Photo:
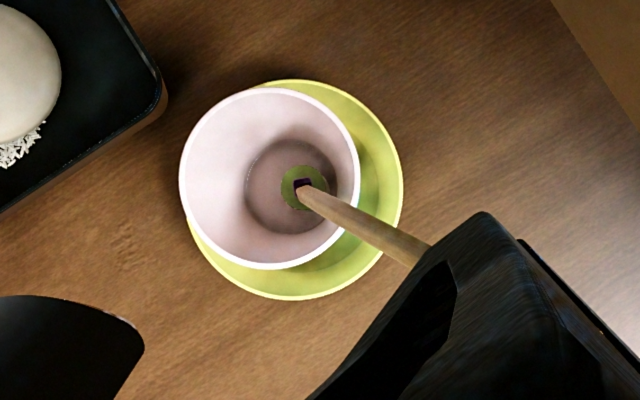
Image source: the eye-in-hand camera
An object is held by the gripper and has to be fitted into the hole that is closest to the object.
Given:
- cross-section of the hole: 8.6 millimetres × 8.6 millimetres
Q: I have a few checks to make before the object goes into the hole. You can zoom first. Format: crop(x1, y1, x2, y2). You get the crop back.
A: crop(250, 140, 350, 240)
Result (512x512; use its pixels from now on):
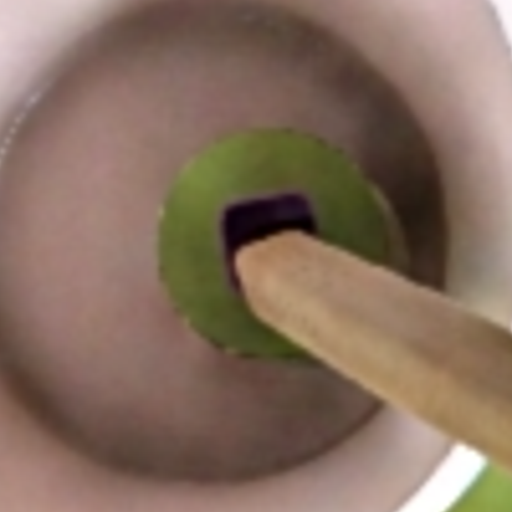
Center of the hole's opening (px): (270, 243)
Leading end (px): (276, 273)
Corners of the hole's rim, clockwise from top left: (219, 206), (307, 191), (322, 279), (233, 295)
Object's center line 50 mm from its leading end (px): (365, 321)
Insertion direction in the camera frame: [0.07, 0.04, 1.00]
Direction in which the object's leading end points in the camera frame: [-0.17, -0.09, 0.98]
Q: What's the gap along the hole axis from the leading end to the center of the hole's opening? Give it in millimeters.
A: Hard to tell from nearly end-on: roughly 0 to 18 mm. A side view would help.
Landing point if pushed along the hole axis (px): (281, 276)
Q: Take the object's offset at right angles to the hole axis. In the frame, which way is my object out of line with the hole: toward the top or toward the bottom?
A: bottom
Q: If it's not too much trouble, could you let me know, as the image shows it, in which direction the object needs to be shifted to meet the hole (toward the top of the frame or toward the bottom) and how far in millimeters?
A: Toward the top of the frame, 3.1 mm
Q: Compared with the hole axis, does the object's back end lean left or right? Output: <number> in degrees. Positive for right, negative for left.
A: 14
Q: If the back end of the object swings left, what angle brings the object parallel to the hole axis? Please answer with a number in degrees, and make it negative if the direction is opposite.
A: 14
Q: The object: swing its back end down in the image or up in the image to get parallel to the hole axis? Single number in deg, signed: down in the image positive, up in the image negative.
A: -7
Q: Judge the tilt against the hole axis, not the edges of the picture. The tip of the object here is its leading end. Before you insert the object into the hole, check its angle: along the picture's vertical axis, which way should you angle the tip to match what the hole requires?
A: Down
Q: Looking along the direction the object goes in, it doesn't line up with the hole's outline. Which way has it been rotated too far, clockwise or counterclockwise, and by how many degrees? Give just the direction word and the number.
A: counterclockwise 10
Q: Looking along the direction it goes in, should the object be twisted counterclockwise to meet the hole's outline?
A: No.
